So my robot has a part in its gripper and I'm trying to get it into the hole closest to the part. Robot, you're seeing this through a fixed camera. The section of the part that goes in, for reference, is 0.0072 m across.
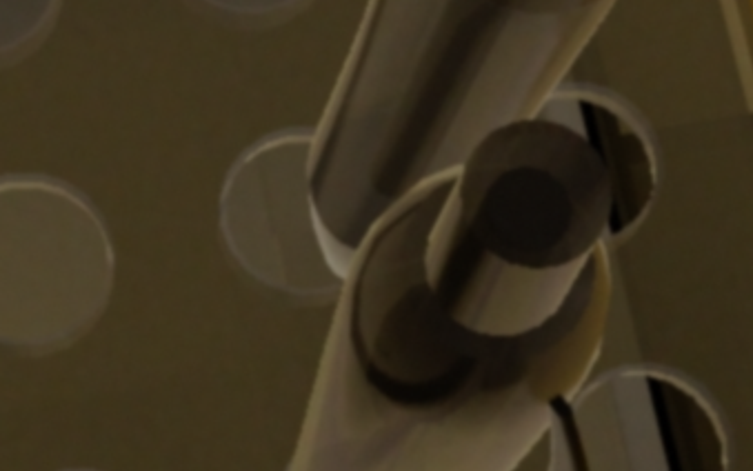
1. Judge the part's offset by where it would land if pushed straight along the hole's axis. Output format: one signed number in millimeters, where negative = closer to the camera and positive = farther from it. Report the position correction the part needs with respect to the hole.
3.7
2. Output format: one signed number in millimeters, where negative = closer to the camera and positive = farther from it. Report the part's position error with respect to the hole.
-3.7
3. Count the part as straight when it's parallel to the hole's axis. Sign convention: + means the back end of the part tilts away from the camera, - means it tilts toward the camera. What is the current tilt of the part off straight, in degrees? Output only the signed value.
+2
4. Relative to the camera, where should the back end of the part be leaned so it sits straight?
Toward the camera
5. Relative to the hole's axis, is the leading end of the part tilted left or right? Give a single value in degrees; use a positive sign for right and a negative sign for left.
-3
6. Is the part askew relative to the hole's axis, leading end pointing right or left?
left
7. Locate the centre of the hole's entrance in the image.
x=307, y=210
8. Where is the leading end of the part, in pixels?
x=351, y=257
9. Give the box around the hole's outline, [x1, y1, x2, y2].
[226, 134, 387, 288]
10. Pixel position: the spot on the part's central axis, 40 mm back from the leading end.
x=469, y=29
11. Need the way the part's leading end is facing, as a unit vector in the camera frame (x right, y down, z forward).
[-0.18, 0.32, 0.93]
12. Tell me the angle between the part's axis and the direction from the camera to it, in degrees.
19 degrees
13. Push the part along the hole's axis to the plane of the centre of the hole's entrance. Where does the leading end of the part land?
x=345, y=275
